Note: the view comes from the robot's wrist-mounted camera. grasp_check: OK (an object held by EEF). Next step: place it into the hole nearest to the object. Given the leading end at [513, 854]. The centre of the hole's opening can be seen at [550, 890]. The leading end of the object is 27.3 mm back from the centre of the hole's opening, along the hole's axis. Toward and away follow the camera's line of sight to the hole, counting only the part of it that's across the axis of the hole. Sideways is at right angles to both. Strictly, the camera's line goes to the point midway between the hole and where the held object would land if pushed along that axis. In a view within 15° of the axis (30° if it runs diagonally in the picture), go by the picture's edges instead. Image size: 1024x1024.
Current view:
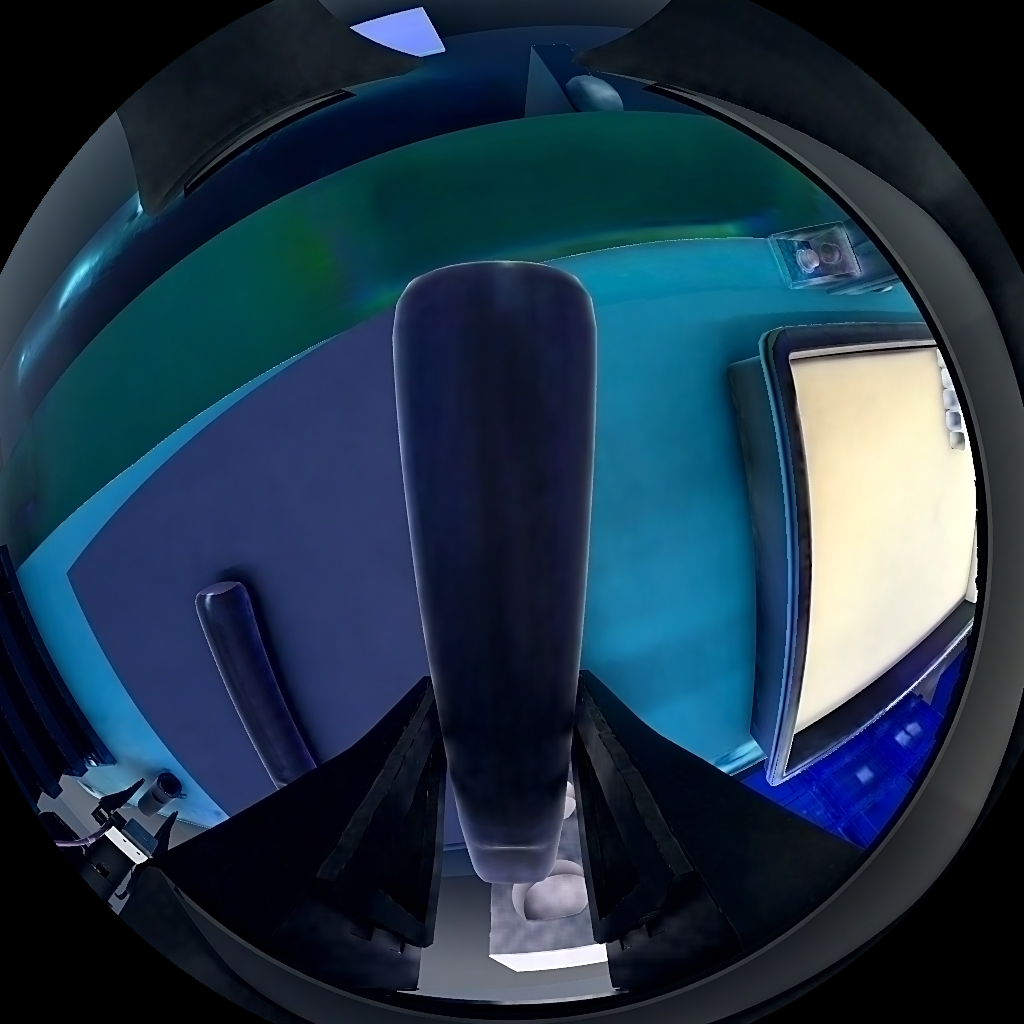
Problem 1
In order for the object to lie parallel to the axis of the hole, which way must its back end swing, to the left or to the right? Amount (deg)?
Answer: 10° left
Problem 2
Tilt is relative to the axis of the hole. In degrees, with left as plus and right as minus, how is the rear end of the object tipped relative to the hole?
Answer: -10°
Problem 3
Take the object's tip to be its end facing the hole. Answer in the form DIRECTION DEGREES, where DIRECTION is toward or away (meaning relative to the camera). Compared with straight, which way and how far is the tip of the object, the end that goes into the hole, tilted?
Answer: away 13
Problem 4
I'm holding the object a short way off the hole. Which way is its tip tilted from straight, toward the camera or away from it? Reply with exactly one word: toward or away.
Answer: away
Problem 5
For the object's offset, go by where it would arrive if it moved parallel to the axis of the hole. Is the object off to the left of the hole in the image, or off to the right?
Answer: It's off to the left.
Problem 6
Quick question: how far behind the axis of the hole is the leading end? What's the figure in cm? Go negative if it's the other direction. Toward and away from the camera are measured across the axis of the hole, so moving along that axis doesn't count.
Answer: 1.09
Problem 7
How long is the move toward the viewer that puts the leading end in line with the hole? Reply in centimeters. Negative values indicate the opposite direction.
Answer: 1.09
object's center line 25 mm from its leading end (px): [512, 831]
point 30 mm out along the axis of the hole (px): [533, 865]
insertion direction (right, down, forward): [0.28, 0.94, 0.19]
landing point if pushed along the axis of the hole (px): [530, 878]
